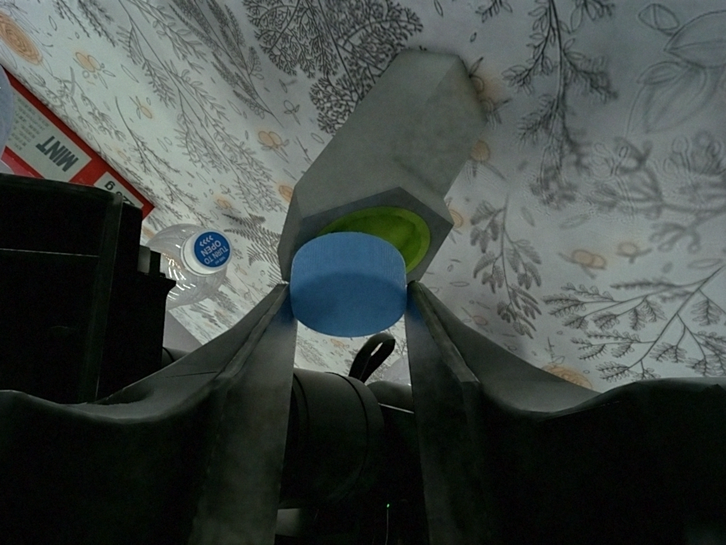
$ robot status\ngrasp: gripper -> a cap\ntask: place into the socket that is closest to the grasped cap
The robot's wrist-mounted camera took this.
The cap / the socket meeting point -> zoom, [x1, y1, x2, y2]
[200, 20, 510, 330]
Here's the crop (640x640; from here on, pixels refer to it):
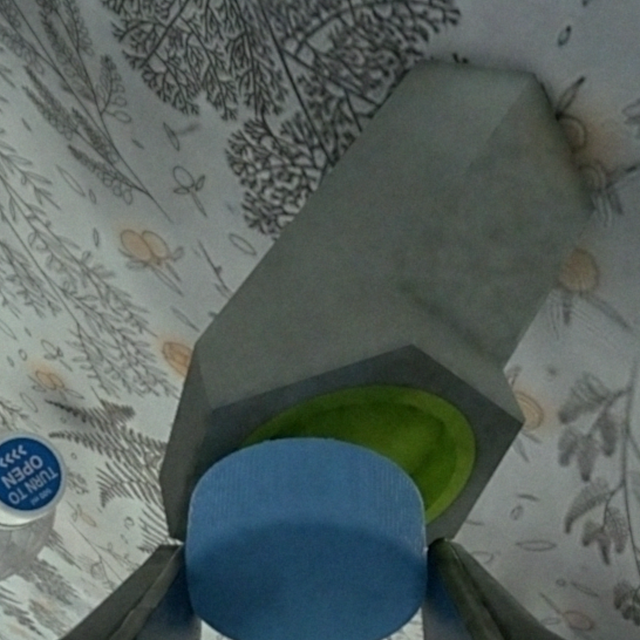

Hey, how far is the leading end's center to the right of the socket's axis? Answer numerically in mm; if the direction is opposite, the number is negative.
-7.1

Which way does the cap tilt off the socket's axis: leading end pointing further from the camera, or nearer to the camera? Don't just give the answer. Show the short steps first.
Leading end at (307, 514)
10 mm back along its center line: (306, 573)
If it were straight, that would be at (323, 572)
The difference has a component of 2.4 px nearer to the camera
At about 4.12 px/mm, that's 2.4 / 4.12 = 0.6 mm
Its back end leans asin(0.6 / 10) = 3° that way, so its leading end points further from the camera
So: further

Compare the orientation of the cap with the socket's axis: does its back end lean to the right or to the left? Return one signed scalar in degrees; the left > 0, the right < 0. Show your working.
Leading end at (307, 514)
10 mm back along its center line: (306, 573)
If it were straight, that would be at (323, 572)
The difference has a component of 16.7 px to the left
At about 7.45 px/mm, that's 16.7 / 7.45 = 2.2 mm
Its back end leans asin(2.2 / 10) = 13° that way, so its leading end points to the right
So: 13

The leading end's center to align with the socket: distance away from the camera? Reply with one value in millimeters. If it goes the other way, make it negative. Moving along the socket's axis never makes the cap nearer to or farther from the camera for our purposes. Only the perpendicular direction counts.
10.5

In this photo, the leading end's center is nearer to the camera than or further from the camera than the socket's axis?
nearer

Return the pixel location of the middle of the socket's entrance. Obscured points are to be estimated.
(347, 481)

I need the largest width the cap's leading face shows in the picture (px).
233

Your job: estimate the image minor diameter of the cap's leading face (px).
145

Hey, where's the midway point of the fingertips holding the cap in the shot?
(305, 507)

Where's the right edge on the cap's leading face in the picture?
(422, 500)

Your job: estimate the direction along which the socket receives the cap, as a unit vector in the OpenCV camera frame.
[-0.23, -0.78, 0.58]

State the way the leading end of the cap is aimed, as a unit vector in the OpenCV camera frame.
[0.00, -0.79, 0.62]

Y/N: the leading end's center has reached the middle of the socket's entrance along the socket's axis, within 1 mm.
no

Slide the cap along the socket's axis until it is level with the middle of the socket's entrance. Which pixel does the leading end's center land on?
(289, 453)
